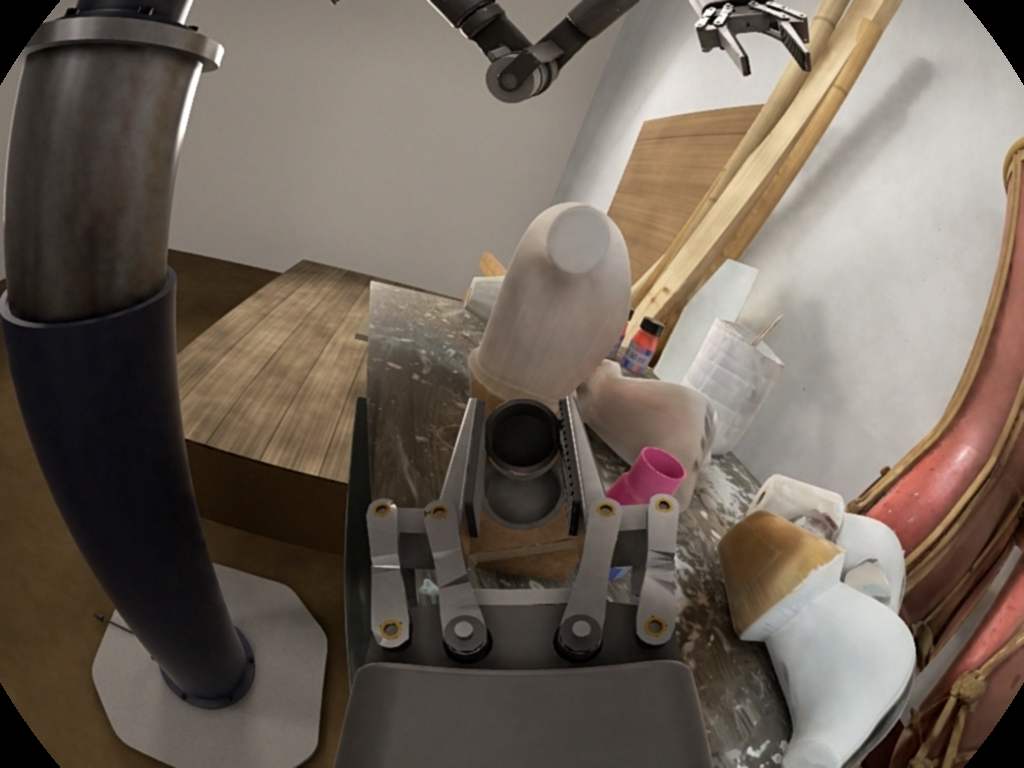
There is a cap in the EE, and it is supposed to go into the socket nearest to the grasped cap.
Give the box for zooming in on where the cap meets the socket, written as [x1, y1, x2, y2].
[380, 370, 640, 630]
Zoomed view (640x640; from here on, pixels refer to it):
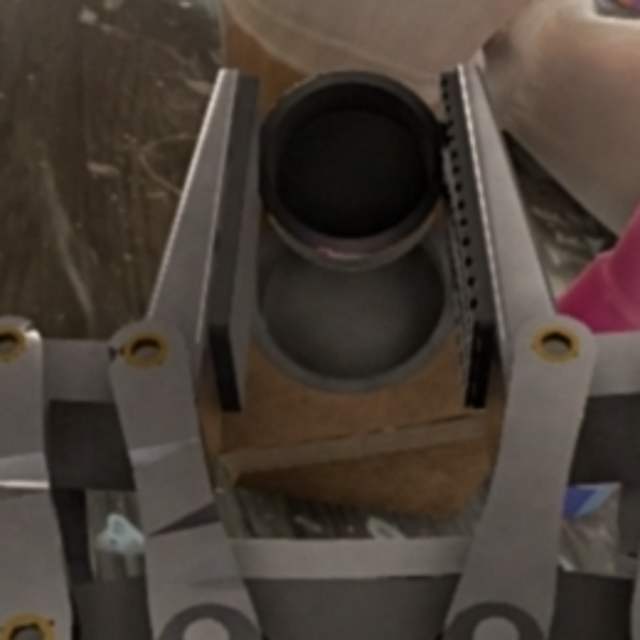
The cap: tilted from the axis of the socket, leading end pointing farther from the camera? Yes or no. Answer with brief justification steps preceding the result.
Leading end at (351, 185)
10 mm back along its center line: (351, 170)
If it were straight, that would be at (348, 163)
The difference has a component of 7.1 px closer to the camera
At about 4.76 px/mm, that's 7.1 / 4.76 = 1.5 mm
Its back end leans asin(1.5 / 10) = 9° that way, so its leading end points farther from the camera
Answer: Yes
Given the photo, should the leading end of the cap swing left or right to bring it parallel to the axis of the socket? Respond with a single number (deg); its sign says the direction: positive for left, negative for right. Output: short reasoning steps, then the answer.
Leading end at (351, 185)
10 mm back along its center line: (351, 170)
If it were straight, that would be at (348, 163)
The difference has a component of 1.6 px right
At about 5.29 px/mm, that's 1.6 / 5.29 = 0.3 mm
Its back end leans asin(0.3 / 10) = 2° that way, so its leading end points left
Answer: -2
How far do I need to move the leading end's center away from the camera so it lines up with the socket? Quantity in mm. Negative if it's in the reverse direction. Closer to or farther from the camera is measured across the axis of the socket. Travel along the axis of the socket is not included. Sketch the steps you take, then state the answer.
Leading end at (351, 185), socket at (350, 287)
Gap along the axis ≈ 8.0 mm
Pushed straight in, it lands at (354, 201)
Its miss has a component of 84.0 px farther from the camera
Scale that way ≈ 4.6 px/mm
Offset = 84.0 / 4.6 = 18.3 mm
Answer: -18.3
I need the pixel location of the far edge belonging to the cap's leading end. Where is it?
(336, 104)
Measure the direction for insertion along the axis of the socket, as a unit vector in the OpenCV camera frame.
[0.09, 0.54, 0.84]
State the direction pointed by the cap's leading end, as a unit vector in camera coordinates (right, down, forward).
[0.04, 0.42, 0.91]
